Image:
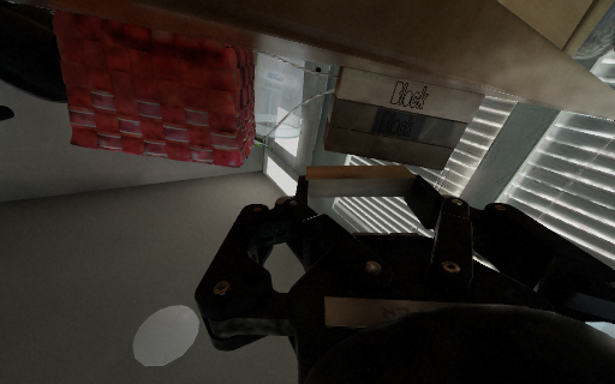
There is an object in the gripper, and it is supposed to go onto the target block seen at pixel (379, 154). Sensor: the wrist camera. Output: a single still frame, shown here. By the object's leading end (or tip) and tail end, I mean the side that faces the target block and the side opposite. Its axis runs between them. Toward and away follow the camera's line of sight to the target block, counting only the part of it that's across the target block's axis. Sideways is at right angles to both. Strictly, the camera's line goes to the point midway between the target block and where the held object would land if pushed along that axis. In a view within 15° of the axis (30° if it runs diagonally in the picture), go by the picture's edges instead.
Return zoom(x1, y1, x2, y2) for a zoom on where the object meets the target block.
zoom(260, 40, 510, 290)
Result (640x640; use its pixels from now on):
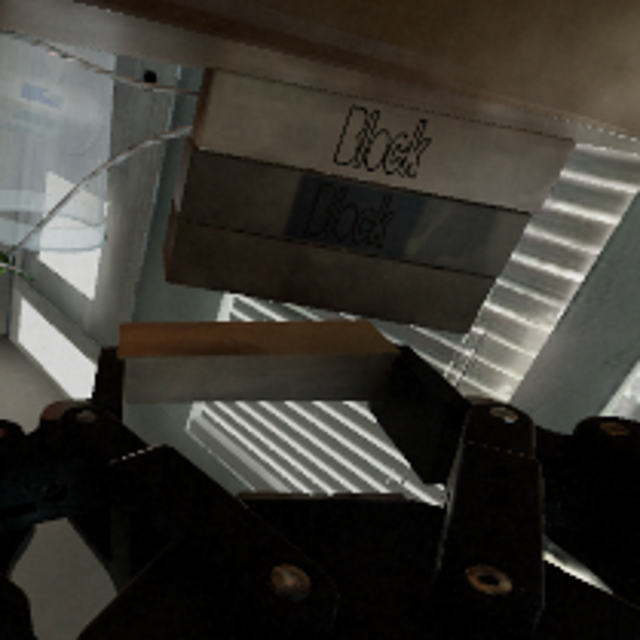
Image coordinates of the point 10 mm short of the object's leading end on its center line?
(247, 368)
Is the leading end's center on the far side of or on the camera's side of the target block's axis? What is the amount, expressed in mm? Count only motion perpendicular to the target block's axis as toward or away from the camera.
Unclear from this view: somewhere between 4 mm to the camera's side and 8 mm to the far side. A closer look or another angle would help.
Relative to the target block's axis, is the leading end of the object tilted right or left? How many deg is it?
11.3° left
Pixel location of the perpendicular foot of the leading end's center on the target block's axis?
(284, 352)
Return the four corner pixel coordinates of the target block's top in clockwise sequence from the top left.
(160, 251), (424, 299), (469, 337), (163, 283)
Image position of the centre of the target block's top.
(305, 292)
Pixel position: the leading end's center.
(250, 336)
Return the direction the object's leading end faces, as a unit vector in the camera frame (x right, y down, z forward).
[-0.02, -0.88, -0.47]
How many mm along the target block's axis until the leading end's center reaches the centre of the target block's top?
18 mm
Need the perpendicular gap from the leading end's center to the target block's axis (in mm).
11
